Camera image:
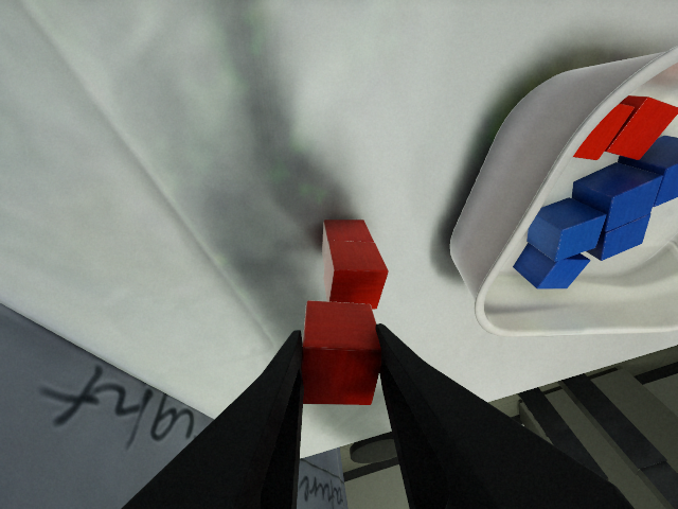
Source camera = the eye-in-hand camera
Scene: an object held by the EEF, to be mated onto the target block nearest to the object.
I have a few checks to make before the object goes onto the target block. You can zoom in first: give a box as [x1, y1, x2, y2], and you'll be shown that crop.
[260, 270, 450, 460]
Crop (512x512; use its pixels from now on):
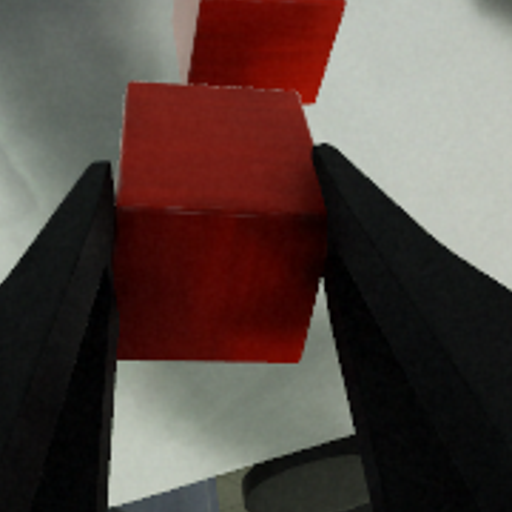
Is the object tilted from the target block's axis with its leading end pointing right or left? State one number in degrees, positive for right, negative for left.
2.1
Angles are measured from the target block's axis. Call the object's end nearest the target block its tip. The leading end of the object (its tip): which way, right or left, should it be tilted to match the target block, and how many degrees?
Left, 2.1°
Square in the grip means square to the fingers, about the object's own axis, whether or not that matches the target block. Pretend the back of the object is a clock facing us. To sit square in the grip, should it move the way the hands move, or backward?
It should move backward, 9.4°.
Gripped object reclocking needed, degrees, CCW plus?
+9.4°
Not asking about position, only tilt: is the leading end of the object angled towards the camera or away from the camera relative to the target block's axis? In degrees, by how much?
Away, 12.2°
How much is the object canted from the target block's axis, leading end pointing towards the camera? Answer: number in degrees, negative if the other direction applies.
-12.2
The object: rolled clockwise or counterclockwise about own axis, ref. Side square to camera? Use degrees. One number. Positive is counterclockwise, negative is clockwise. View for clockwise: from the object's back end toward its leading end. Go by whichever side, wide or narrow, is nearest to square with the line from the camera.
-10.2
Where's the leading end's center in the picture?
[204, 153]
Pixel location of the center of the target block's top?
[263, 57]
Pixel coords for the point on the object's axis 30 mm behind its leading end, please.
[215, 287]
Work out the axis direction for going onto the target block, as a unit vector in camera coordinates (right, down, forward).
[-0.14, -0.58, 0.80]
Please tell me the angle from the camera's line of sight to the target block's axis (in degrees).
45.5°
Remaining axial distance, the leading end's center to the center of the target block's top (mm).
22.8 mm
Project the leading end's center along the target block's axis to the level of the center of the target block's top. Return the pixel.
[190, 67]
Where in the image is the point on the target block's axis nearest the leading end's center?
[287, 140]
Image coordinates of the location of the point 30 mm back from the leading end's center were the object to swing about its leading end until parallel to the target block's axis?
[229, 310]
